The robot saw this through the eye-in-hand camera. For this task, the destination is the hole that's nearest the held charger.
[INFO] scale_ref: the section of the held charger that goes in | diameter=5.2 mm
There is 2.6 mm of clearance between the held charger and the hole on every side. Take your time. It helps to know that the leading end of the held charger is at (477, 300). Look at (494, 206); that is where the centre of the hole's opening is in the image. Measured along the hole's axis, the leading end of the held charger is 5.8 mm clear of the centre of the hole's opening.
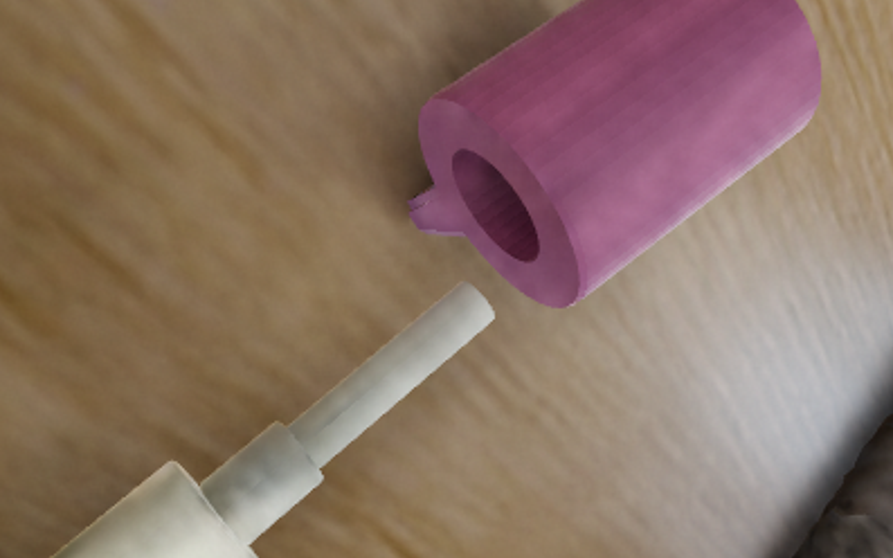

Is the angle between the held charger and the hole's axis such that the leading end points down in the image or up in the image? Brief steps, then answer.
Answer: Leading end at (477, 300)
20 mm back along its center line: (261, 481)
If it were straight, that would be at (251, 467)
The difference has a component of 16.8 px down in the image
At about 14.74 px/mm, that's 16.8 / 14.74 = 1.1 mm
Its rear end leans asin(1.1 / 20) = 3° that way, so its leading end points up in the image
Final answer: up
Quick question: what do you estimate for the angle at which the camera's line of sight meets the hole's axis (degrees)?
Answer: 69
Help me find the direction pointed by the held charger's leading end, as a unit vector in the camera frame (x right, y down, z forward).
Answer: [0.75, -0.60, 0.29]
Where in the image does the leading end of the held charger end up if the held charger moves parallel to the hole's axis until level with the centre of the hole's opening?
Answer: (536, 256)
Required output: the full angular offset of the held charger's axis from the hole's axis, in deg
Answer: 3
